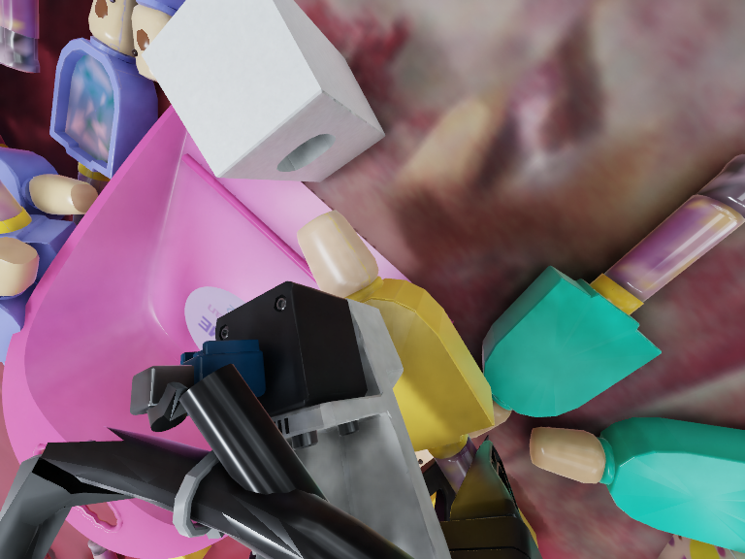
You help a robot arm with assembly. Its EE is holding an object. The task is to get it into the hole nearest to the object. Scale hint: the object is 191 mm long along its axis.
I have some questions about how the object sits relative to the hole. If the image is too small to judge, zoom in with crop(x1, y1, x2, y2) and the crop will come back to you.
crop(90, 130, 480, 520)
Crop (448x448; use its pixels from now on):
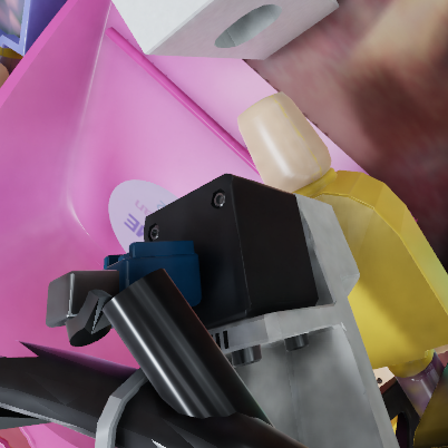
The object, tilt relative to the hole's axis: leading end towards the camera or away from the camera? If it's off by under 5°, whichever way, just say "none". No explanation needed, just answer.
none
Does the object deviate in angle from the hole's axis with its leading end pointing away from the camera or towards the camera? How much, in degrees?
Towards, 1°
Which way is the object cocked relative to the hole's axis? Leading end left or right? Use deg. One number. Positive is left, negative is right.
1
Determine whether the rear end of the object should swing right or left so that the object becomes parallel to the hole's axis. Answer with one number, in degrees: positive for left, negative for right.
1
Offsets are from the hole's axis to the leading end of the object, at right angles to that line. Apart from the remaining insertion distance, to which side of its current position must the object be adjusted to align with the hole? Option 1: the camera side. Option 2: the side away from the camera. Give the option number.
2
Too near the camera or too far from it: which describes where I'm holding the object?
Too near the camera.
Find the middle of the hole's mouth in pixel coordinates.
x=248, y=27
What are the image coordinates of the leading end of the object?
x=258, y=102
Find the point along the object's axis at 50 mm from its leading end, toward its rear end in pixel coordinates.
x=324, y=213
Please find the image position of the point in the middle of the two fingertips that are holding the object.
x=434, y=376
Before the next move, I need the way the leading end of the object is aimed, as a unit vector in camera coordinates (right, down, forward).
[-0.50, -0.85, -0.14]
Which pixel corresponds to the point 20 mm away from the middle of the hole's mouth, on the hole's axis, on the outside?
x=275, y=74
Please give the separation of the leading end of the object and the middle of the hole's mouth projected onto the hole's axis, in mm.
26.8 mm
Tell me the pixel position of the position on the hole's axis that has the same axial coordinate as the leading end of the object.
x=284, y=89
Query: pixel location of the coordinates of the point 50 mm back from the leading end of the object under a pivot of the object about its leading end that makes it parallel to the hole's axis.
x=323, y=214
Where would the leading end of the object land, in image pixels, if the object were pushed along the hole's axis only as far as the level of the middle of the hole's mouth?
x=221, y=38
